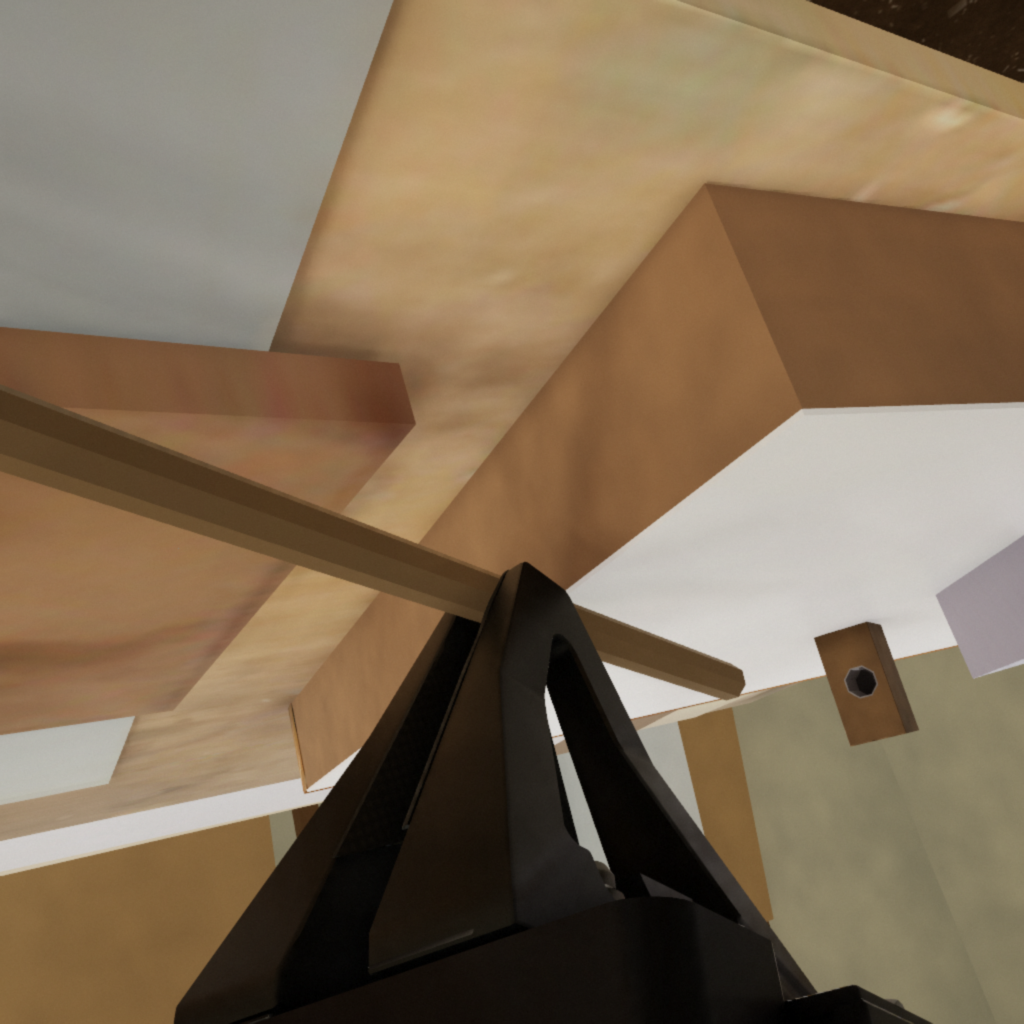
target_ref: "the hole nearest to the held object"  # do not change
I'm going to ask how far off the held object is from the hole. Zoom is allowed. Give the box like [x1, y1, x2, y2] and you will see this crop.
[650, 520, 960, 830]
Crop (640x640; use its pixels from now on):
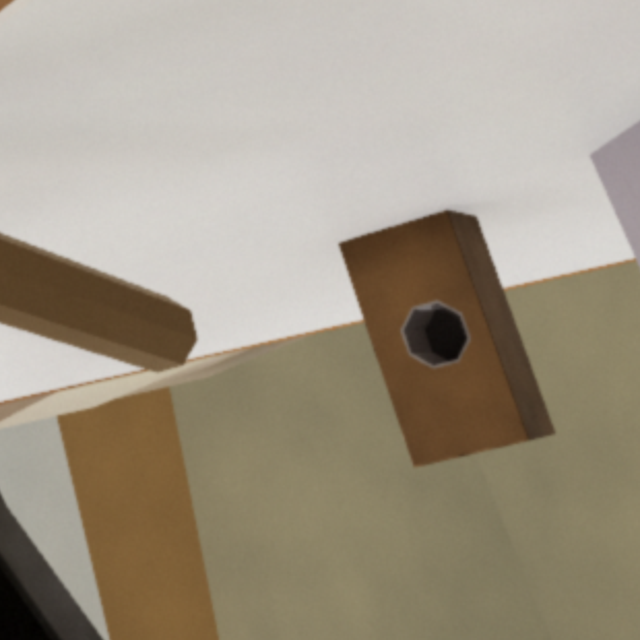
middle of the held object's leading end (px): (162, 334)
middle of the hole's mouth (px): (435, 334)
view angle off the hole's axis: 13°
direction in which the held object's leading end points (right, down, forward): [0.63, 0.30, 0.72]
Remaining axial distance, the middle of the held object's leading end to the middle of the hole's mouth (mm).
Unclear when looking along the axis: roughly 94 to 130 mm. A look from the side would help.
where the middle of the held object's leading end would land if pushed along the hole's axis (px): (416, 331)
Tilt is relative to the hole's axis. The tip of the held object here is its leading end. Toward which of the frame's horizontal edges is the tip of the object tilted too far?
Toward the bottom edge
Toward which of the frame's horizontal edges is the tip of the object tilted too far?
Toward the bottom edge
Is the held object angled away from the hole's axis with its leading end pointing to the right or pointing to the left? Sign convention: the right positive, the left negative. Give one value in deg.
6
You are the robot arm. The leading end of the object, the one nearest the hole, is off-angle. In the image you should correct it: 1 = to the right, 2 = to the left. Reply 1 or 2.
2
